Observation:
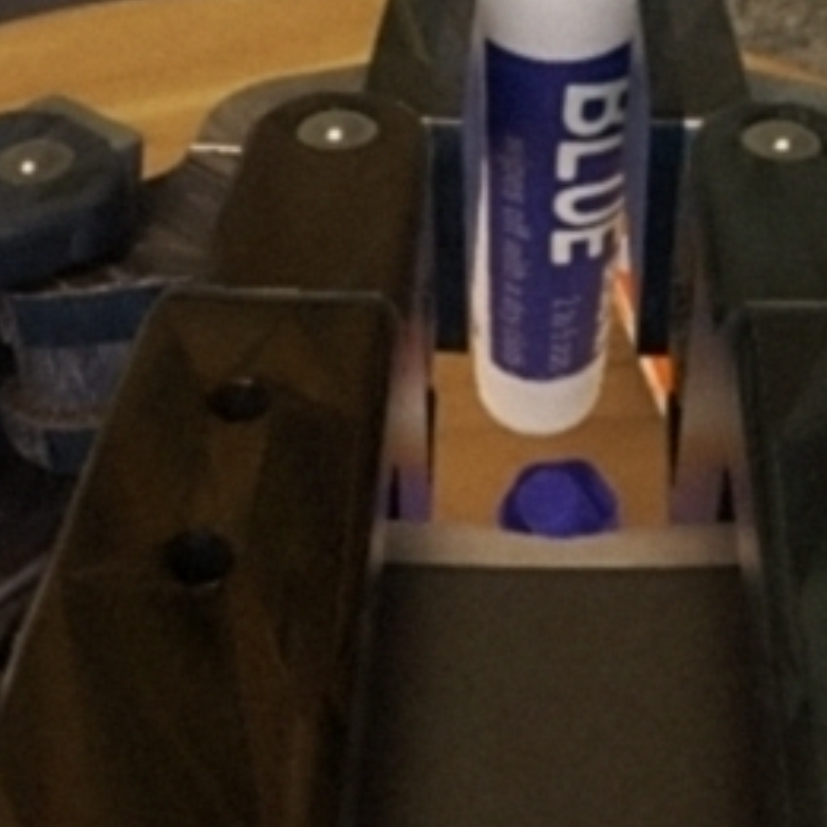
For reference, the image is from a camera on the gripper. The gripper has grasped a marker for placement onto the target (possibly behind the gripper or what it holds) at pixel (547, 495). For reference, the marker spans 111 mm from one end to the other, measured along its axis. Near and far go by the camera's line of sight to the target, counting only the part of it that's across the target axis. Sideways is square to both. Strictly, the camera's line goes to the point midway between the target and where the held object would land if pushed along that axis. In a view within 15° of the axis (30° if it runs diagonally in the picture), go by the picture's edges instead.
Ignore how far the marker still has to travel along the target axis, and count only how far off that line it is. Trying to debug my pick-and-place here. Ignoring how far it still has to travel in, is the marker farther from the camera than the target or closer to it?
Farther
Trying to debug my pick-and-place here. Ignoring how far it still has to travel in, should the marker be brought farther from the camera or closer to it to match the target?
Closer
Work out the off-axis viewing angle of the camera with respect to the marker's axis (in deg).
26°
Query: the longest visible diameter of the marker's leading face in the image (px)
122 px
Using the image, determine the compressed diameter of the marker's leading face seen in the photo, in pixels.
106 px
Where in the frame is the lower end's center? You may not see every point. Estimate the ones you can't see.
[538, 381]
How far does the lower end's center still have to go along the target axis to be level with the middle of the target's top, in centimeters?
3.0 cm
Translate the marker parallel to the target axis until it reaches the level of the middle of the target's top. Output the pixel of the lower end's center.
[585, 466]
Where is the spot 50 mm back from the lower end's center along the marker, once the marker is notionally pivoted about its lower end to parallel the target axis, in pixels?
[425, 170]
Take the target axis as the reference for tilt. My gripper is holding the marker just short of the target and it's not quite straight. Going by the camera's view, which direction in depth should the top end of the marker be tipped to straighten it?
Away from the camera
